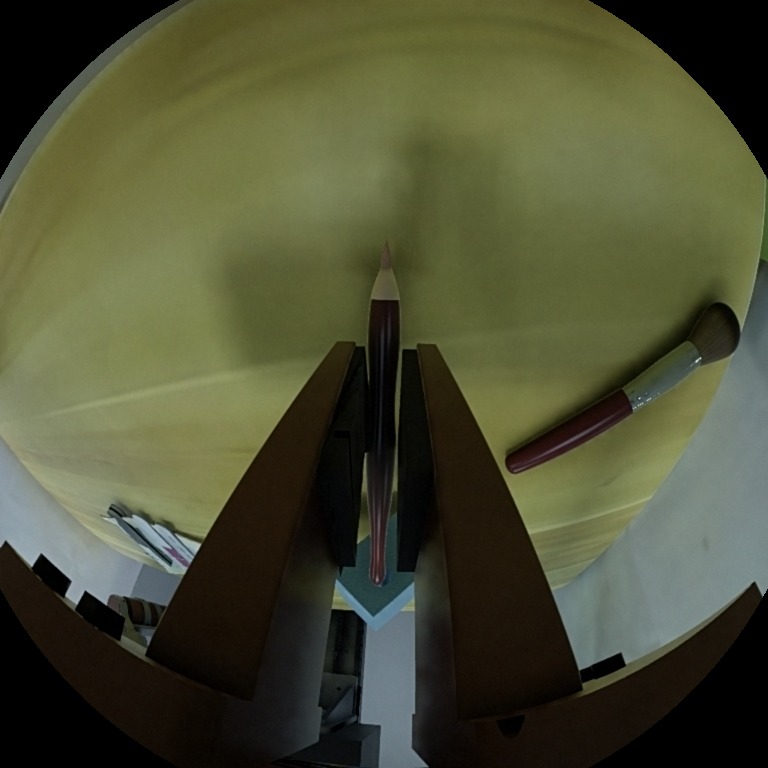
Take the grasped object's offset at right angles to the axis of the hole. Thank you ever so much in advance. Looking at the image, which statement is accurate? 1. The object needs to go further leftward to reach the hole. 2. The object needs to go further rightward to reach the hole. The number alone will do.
2
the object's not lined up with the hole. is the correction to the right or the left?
to the right
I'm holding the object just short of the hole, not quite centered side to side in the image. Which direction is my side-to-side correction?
Rightward.
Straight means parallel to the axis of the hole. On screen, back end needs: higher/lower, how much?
Lower, 19°
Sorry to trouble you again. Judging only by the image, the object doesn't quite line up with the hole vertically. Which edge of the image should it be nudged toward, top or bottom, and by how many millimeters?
Top, 9 mm
